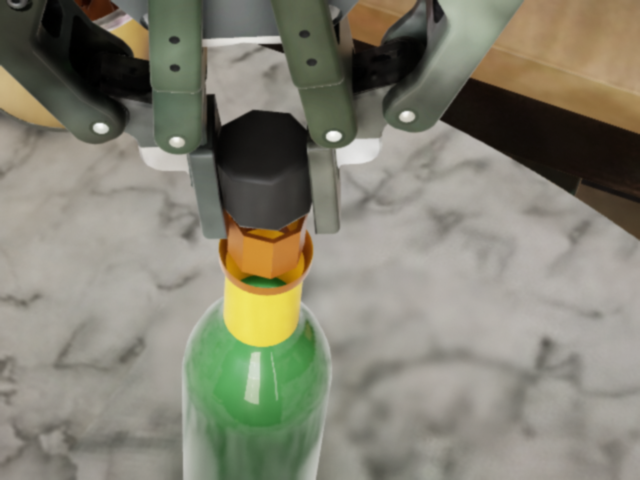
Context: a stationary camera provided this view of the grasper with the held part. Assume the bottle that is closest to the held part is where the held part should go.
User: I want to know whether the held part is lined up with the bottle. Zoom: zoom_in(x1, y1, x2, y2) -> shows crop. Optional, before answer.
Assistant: zoom_in(170, 80, 350, 260)
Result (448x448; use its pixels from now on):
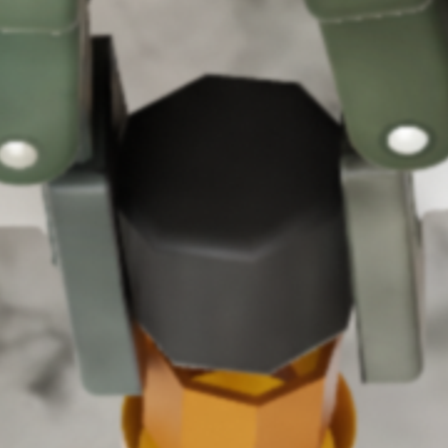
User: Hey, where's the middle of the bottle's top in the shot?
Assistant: (246, 324)
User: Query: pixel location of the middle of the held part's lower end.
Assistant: (245, 289)
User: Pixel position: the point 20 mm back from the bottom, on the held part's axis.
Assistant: (229, 166)
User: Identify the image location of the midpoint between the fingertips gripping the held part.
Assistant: (251, 323)
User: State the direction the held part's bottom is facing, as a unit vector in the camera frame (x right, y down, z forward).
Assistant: [0.06, 0.62, 0.78]
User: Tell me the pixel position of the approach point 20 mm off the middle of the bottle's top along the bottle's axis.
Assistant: (253, 216)
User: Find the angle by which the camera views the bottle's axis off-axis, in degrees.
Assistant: 35 deg
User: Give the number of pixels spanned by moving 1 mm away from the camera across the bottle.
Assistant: 7.4
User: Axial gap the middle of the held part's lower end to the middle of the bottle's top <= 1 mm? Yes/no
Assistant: No
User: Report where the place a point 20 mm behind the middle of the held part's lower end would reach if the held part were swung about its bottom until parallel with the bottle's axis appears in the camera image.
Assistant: (253, 178)
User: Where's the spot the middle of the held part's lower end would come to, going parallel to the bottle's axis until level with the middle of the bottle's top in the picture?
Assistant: (242, 322)
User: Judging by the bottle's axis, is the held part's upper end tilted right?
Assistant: No
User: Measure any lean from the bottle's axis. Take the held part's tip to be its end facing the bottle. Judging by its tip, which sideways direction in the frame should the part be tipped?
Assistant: Left
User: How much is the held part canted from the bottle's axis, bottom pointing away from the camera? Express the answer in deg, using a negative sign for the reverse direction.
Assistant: -4
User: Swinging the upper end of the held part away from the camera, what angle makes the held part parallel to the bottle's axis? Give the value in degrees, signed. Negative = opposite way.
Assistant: -4
